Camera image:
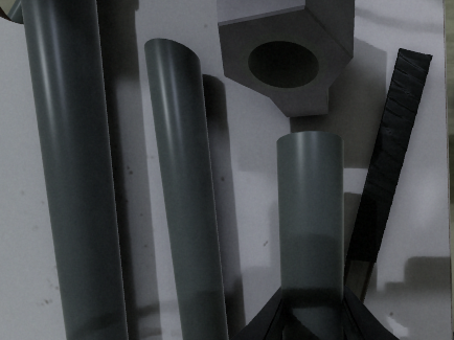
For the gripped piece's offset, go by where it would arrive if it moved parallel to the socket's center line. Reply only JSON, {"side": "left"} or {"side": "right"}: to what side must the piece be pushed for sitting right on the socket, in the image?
{"side": "left"}
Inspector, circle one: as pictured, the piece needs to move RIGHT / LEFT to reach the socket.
Left
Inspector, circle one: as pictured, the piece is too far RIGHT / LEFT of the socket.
Right
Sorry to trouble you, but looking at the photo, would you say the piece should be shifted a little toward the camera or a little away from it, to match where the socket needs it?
away
